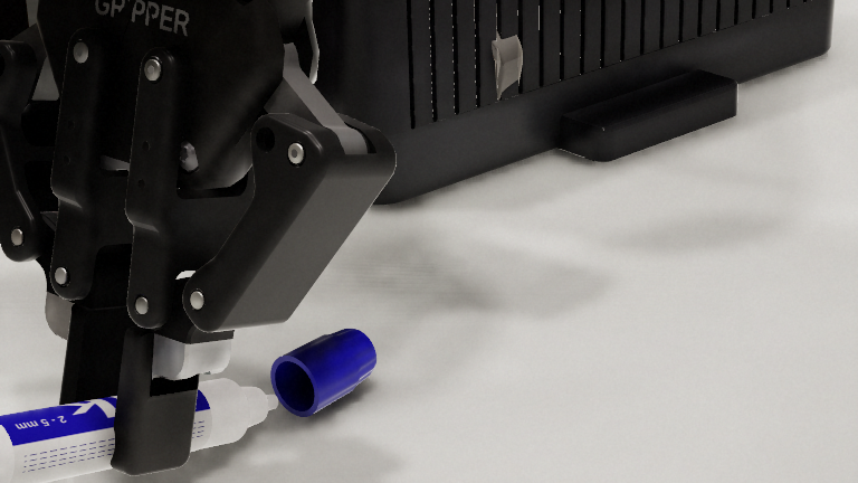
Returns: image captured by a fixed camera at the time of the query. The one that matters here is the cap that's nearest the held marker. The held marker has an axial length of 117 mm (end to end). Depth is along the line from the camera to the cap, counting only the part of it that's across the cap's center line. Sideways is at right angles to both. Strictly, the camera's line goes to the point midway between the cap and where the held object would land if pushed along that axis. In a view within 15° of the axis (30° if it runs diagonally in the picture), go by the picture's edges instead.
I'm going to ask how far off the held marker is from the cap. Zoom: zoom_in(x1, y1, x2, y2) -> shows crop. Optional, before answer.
zoom_in(170, 280, 360, 470)
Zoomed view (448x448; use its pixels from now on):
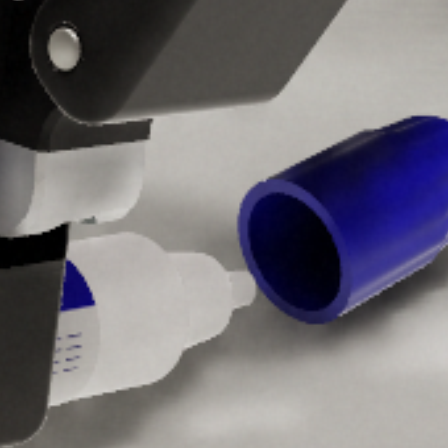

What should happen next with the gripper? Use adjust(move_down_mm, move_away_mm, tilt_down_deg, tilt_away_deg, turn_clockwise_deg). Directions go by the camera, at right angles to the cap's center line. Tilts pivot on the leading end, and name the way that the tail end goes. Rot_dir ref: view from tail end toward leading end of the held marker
adjust(-0.8, -3.2, 13, 10, 0)

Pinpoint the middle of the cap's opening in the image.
(294, 251)

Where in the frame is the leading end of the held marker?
(244, 287)

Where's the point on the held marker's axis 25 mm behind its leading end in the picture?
(92, 316)

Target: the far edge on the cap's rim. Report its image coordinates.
(259, 271)

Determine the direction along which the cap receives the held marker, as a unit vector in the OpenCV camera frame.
[0.64, -0.33, 0.70]

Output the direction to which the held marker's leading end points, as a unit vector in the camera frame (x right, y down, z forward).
[0.62, -0.07, 0.78]

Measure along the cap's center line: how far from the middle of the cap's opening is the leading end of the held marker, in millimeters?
6.6 mm

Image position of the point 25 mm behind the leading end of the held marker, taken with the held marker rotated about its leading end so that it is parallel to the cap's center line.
(90, 371)

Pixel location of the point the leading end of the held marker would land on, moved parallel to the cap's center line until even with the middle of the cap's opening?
(283, 266)

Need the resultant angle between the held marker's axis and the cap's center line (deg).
16 degrees
